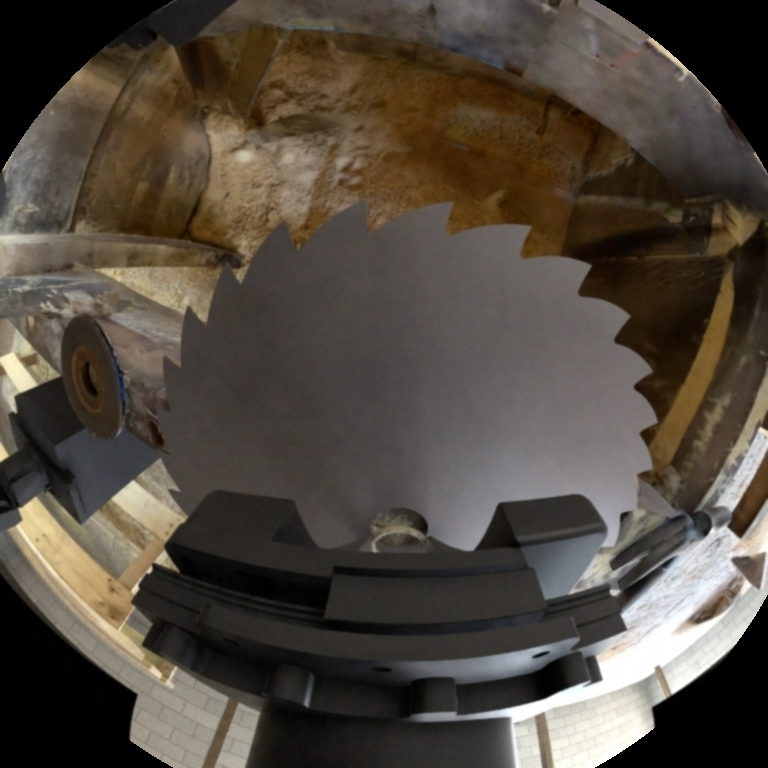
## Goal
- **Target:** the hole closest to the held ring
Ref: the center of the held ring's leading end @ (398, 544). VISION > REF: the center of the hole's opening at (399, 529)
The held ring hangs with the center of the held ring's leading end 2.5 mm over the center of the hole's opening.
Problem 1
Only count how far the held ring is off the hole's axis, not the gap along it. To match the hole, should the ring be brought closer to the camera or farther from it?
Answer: Closer
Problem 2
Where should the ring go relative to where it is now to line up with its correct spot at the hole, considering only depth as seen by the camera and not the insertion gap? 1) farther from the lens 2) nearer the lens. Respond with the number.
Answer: 2
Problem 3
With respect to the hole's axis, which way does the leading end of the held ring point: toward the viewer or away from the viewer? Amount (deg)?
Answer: 3 degrees toward
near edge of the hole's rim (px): (400, 507)
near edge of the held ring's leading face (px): (400, 525)
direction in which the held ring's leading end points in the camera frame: [0.06, -0.35, 0.94]
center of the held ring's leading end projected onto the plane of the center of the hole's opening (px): (399, 540)
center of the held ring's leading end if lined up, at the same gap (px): (398, 532)
